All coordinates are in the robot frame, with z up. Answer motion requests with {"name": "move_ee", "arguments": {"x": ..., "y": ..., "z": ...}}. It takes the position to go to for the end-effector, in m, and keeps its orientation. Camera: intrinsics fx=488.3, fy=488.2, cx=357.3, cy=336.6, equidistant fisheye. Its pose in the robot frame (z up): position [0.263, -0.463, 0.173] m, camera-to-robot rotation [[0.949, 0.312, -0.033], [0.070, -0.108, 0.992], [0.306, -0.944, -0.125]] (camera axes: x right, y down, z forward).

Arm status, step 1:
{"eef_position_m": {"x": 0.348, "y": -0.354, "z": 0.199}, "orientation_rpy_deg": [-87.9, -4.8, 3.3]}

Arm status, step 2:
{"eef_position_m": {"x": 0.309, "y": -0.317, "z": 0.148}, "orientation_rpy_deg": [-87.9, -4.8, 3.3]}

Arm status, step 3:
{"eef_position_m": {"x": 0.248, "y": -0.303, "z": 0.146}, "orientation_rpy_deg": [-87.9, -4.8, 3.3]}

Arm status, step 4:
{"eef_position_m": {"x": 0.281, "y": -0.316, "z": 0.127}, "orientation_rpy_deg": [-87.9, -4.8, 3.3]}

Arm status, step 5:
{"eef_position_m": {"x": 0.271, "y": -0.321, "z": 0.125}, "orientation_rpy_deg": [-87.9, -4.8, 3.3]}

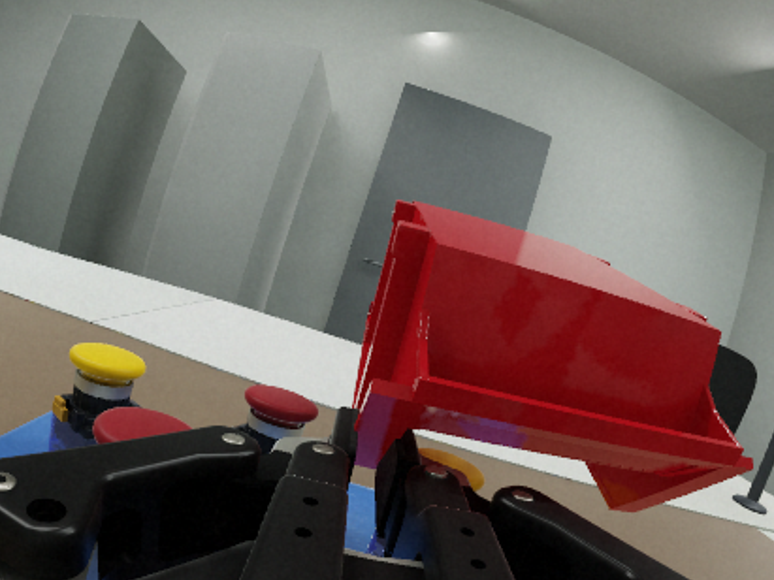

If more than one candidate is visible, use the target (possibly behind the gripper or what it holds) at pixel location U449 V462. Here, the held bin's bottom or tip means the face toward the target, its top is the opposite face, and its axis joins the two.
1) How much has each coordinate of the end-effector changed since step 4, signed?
{"x": -0.010, "y": -0.005, "z": -0.002}

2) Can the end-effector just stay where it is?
{"name": "move_ee", "arguments": {"x": 0.271, "y": -0.321, "z": 0.125}}
